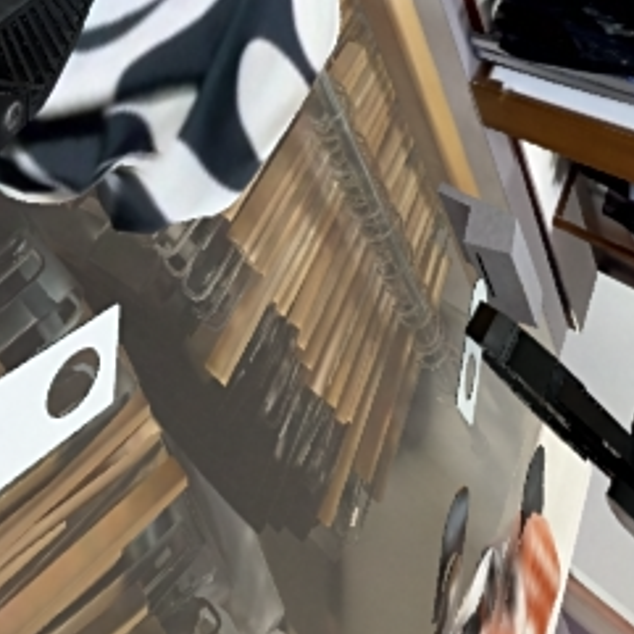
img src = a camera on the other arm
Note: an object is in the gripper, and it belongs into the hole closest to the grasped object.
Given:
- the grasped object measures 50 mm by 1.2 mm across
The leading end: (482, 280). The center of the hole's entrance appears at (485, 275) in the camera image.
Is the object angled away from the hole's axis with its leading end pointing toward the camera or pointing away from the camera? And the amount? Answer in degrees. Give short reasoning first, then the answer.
If it were straight, the object would be seen about 67° from end-on
It's seen about 74° from end-on
Its tail end leans 74 - 67 = 7° away from the camera, so its leading end points toward the camera
Answer: Toward, 7°
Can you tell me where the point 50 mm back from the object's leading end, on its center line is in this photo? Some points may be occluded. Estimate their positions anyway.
(472, 353)
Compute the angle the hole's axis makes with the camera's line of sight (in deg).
66°
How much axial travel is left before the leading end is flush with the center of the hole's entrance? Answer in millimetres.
2.4 mm
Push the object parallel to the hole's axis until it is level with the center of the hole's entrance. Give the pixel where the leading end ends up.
(483, 277)
